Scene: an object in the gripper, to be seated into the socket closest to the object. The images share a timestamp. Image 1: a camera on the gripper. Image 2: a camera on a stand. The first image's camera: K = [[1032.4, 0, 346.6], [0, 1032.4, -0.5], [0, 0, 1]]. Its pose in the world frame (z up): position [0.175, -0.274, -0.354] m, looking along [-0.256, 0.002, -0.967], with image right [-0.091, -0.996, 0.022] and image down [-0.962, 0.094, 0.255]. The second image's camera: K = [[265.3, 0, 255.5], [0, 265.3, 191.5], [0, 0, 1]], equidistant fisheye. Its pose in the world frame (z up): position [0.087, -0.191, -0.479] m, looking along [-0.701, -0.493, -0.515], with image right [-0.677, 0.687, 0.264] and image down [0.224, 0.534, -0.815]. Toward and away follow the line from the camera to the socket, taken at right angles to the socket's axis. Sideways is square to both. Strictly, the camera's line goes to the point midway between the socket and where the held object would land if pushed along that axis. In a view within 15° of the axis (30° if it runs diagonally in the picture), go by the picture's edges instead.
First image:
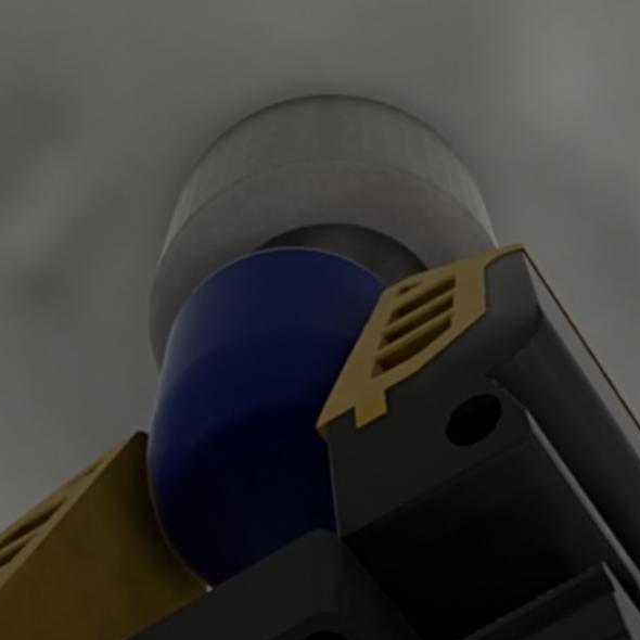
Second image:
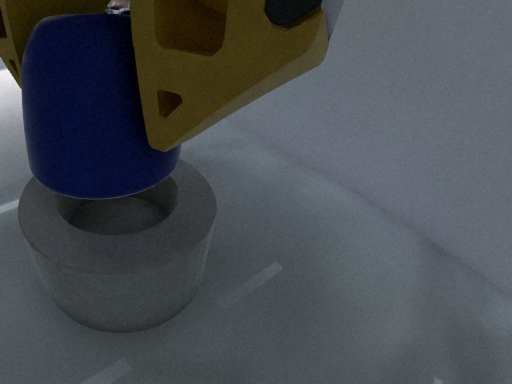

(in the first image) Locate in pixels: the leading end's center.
[291, 353]

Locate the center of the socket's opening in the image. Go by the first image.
[331, 326]

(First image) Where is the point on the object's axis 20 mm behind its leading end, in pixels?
[291, 426]

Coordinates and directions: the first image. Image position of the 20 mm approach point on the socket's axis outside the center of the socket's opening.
[332, 390]

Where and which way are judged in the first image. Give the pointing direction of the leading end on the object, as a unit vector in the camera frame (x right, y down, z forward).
[-0.05, -0.25, 0.97]

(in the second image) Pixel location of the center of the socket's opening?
[116, 189]

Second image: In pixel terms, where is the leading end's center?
[104, 157]

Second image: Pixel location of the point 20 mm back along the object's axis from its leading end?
[106, 87]

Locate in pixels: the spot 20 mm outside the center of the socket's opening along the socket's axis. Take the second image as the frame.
[116, 135]

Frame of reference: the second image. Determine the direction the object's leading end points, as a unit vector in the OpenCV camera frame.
[-0.24, 0.83, 0.50]

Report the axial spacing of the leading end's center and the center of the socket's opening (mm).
17

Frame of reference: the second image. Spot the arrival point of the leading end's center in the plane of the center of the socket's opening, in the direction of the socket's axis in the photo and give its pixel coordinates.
[106, 204]

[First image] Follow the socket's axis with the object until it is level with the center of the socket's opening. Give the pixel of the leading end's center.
[294, 303]

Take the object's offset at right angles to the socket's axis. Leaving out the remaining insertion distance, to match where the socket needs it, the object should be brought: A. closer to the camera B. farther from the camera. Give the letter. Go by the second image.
B

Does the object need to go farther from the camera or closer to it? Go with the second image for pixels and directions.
Farther from the camera, by 8 mm.

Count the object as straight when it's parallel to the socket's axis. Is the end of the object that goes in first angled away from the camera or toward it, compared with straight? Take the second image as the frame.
toward

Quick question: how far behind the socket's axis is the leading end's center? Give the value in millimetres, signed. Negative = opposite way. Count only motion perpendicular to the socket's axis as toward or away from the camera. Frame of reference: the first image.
-5

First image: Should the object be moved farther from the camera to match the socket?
Yes
